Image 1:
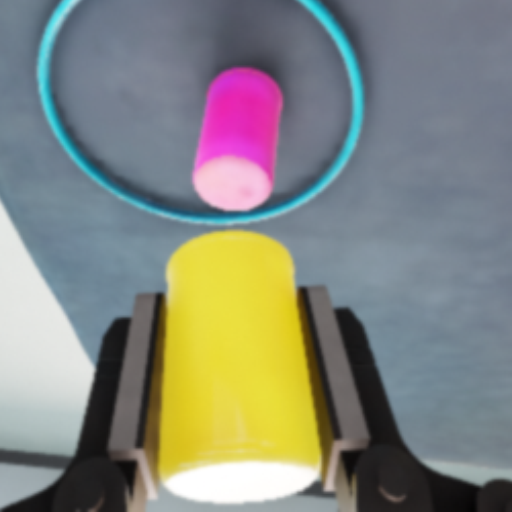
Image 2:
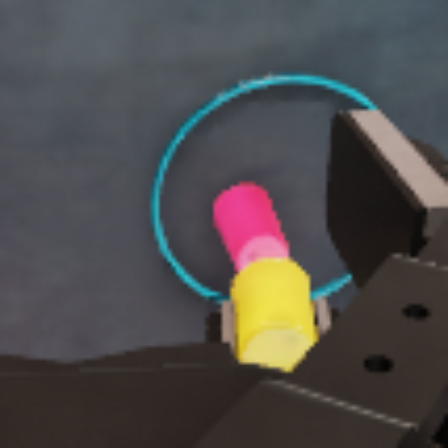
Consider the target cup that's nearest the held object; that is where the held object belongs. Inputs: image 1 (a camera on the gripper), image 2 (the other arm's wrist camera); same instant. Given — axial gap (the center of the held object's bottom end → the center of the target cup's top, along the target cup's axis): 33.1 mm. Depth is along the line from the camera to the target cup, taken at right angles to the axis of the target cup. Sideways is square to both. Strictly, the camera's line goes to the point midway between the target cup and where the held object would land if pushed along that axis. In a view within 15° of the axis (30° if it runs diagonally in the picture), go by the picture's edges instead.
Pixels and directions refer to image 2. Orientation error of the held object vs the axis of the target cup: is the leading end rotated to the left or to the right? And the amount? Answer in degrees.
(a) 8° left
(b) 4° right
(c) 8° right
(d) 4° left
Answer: c
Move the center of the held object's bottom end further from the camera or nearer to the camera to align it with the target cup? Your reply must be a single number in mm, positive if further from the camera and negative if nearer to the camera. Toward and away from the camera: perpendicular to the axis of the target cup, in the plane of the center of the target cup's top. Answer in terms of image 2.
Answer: 3.0
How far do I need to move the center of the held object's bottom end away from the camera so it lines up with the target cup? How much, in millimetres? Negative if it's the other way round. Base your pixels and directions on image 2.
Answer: 3.0
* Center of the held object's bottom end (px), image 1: [230, 271]
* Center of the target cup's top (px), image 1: [232, 186]
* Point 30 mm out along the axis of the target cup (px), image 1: [221, 257]
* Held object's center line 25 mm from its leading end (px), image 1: [234, 355]
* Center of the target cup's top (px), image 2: [262, 259]
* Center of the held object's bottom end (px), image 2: [270, 291]
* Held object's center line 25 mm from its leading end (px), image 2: [274, 320]
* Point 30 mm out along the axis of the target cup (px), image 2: [274, 290]
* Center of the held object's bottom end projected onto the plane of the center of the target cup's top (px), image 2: [257, 256]
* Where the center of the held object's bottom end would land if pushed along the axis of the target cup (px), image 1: [240, 191]
